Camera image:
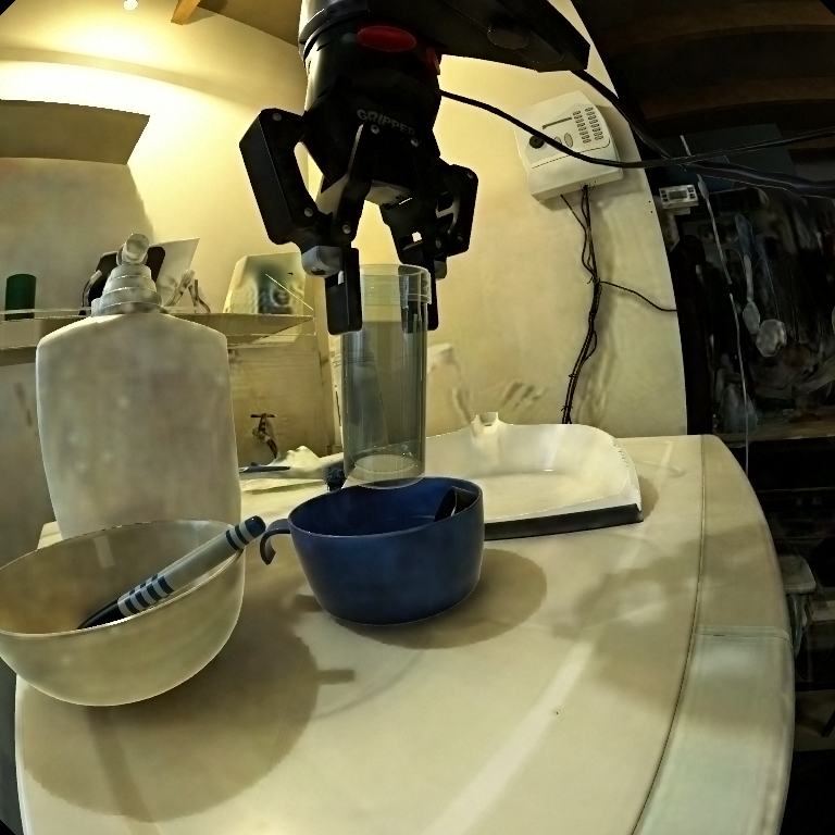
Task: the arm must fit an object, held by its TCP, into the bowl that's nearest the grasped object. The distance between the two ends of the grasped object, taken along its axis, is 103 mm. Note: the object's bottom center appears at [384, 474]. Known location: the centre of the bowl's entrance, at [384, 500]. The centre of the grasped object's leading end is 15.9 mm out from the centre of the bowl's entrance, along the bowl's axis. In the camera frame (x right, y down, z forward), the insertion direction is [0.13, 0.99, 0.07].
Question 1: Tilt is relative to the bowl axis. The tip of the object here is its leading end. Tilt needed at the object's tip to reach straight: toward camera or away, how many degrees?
Toward, 10°
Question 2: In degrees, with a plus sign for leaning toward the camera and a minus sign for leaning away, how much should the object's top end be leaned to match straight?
-10°
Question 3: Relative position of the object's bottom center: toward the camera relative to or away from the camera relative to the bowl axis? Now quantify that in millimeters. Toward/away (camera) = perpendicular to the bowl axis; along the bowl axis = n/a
Can't tell exactly from this view: probably between 14 mm toward and 4 mm toward. I'd look again from closer, or from another side.
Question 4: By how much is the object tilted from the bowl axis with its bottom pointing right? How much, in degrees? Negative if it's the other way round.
-7
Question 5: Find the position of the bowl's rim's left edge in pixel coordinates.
[291, 512]
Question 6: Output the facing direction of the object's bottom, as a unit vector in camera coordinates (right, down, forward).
[-0.01, 0.98, 0.22]
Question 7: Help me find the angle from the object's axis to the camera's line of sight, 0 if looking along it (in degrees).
69
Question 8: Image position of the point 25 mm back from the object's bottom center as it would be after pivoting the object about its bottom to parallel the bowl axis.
[378, 427]
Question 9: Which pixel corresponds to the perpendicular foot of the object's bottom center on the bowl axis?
[379, 472]
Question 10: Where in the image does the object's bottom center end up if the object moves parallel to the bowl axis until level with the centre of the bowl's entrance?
[389, 503]
